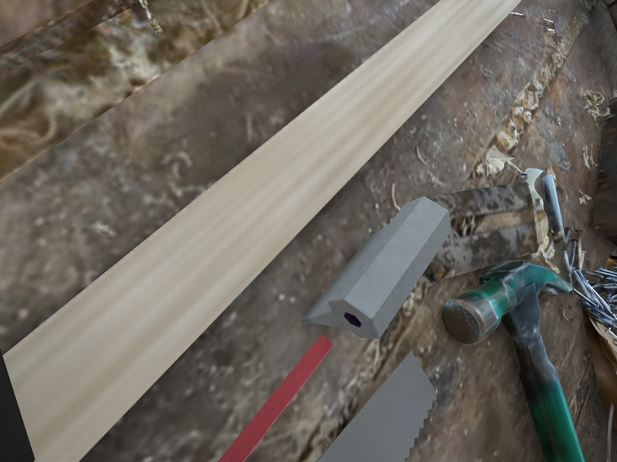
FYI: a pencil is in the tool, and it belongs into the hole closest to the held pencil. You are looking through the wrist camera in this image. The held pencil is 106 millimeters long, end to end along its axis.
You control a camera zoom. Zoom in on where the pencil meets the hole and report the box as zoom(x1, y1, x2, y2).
zoom(240, 290, 370, 420)
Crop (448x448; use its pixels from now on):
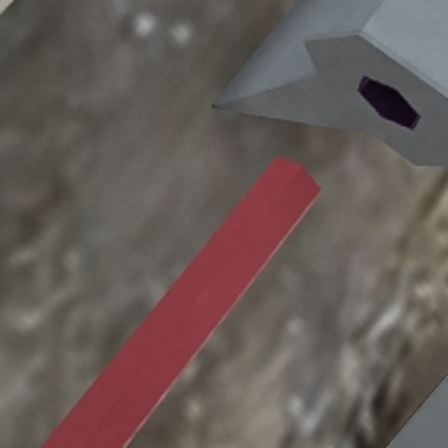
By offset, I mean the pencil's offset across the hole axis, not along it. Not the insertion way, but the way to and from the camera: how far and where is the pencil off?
1.7 mm too far from the camera
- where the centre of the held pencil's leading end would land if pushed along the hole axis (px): (361, 91)
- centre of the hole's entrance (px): (388, 103)
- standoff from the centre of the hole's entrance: 11.5 mm
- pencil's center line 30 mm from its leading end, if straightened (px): (96, 446)
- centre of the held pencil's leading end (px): (296, 178)
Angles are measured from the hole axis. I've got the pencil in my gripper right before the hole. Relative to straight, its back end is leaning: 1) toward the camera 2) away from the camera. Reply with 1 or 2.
1
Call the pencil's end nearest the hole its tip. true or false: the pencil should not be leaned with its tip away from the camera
true
